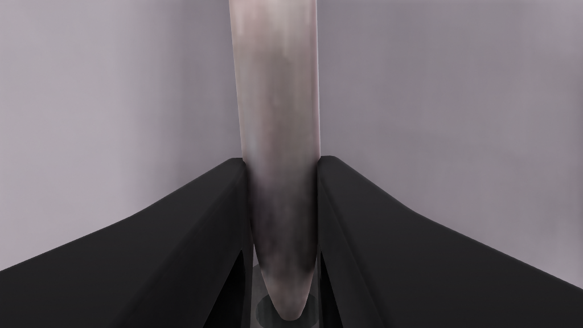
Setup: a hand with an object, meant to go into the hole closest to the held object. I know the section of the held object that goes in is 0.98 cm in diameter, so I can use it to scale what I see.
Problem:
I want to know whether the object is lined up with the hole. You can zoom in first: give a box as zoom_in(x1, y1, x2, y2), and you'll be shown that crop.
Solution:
zoom_in(130, 18, 440, 328)
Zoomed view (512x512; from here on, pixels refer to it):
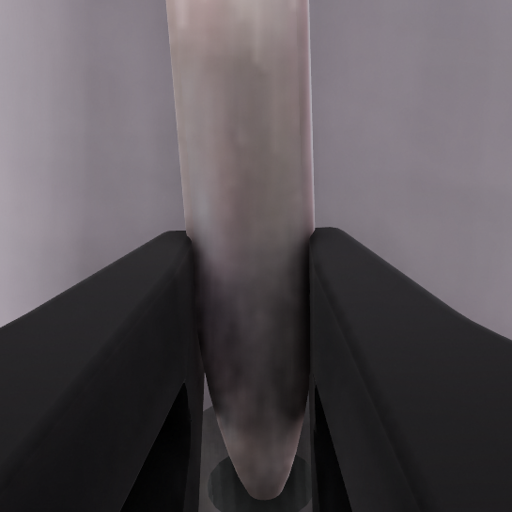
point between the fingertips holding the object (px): x=254, y=290
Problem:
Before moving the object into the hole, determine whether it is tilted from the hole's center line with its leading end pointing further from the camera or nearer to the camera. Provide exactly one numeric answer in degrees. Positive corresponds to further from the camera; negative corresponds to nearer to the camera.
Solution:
-4
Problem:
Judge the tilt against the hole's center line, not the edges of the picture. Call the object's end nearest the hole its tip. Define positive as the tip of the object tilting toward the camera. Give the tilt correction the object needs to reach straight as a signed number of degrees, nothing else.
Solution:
-4
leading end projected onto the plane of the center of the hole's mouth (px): x=265, y=495
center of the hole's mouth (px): x=261, y=483
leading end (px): x=264, y=488
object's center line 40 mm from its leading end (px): x=242, y=85
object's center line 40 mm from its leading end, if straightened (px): x=241, y=96
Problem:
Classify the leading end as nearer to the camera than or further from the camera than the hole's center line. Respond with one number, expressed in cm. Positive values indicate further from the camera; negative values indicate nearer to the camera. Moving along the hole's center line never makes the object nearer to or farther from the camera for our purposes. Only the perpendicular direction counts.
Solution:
-0.2
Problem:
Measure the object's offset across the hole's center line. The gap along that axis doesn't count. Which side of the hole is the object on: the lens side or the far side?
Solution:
the lens side
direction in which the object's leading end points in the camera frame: [0.04, 0.91, 0.41]
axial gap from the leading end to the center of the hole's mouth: 0.1 cm
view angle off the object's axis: 51°
